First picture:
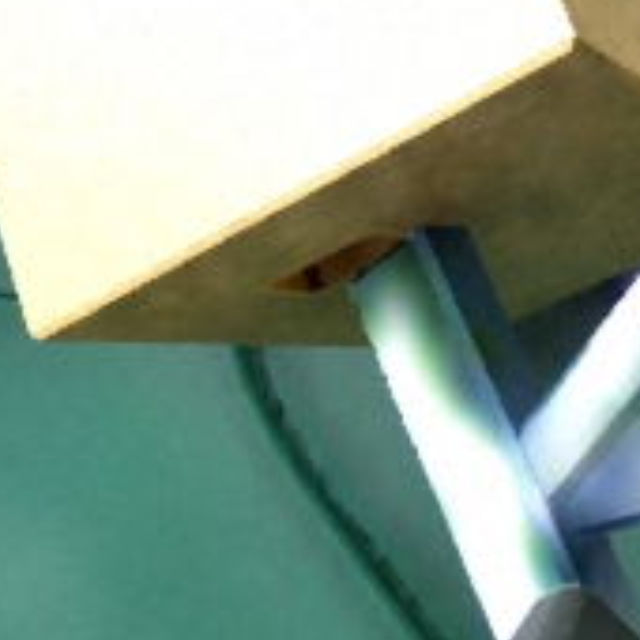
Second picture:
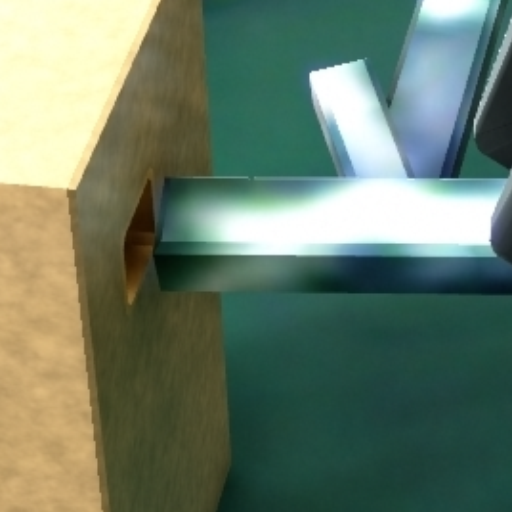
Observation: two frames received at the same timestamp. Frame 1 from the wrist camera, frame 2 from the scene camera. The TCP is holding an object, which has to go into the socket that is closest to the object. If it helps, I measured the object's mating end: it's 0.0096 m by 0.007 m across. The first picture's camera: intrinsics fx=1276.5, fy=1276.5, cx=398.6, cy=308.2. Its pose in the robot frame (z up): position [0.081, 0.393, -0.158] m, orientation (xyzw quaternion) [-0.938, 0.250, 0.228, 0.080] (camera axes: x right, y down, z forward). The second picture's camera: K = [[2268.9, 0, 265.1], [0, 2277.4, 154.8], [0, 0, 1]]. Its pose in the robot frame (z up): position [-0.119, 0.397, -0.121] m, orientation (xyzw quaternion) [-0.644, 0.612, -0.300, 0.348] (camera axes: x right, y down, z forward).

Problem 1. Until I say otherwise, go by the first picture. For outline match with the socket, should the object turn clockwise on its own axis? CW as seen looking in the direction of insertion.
yes
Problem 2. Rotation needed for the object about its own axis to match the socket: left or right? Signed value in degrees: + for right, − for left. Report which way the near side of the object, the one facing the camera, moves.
14
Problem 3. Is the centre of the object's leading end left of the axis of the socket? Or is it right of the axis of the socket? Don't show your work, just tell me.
right
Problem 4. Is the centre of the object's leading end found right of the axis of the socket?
yes
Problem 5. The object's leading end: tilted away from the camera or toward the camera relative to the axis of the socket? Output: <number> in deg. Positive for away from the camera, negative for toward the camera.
2
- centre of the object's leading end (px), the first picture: (404, 251)
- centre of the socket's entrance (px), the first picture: (341, 264)
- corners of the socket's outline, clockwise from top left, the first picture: (264, 288), (370, 233), (417, 241), (316, 293)
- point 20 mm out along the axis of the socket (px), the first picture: (427, 506)
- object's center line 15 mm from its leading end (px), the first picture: (472, 428)
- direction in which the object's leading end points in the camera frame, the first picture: [-0.34, -0.91, 0.25]
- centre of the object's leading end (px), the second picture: (160, 233)
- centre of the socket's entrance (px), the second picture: (139, 241)
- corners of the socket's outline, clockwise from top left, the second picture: (150, 172), (156, 240), (129, 310), (122, 241)
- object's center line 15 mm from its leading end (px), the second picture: (321, 241)
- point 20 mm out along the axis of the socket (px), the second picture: (360, 261)
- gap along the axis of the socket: 0.7 mm
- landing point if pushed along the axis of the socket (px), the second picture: (153, 232)
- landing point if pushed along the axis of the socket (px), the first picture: (402, 244)
